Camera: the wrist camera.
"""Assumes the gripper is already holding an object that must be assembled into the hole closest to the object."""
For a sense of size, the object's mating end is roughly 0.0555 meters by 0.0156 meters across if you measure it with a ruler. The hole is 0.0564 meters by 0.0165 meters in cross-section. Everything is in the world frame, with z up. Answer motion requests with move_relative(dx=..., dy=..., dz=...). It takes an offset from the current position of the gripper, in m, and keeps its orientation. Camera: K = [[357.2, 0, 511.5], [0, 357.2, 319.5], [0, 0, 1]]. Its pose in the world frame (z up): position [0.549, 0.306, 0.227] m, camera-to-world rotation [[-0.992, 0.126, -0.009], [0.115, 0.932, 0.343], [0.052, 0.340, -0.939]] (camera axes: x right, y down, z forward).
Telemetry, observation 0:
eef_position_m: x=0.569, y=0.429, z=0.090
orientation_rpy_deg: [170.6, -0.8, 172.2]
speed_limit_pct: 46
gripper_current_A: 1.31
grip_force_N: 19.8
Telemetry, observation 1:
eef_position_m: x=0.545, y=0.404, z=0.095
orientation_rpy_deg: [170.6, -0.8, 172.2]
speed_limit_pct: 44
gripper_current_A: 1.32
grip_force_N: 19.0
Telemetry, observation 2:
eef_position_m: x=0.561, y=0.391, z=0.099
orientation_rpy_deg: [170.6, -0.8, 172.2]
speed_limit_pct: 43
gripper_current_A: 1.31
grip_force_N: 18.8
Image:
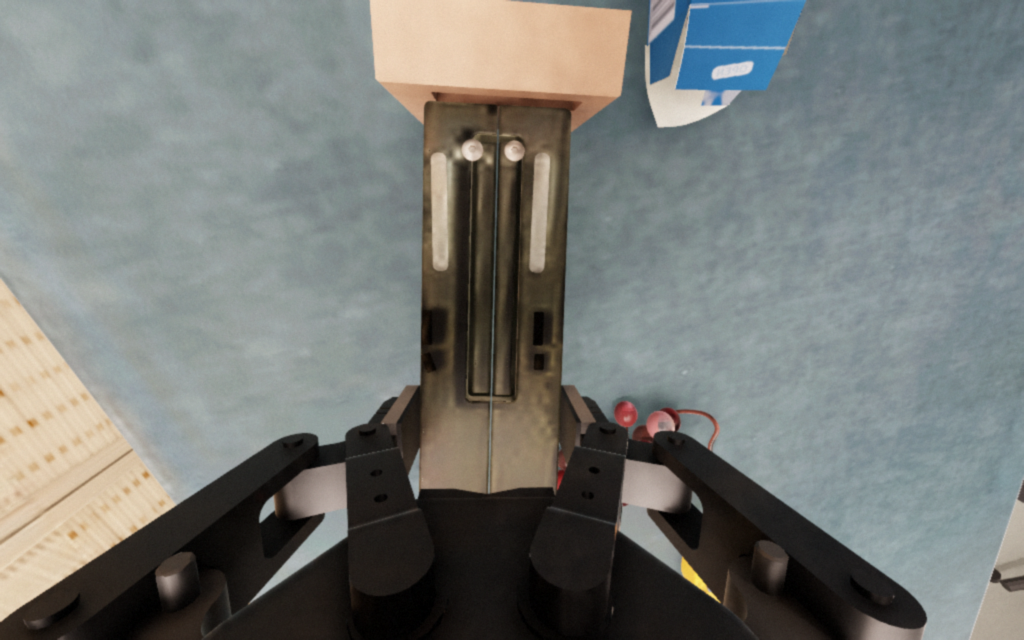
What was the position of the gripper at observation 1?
x=0.545, y=0.404, z=0.095
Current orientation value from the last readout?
[170.6, -0.8, 172.2]
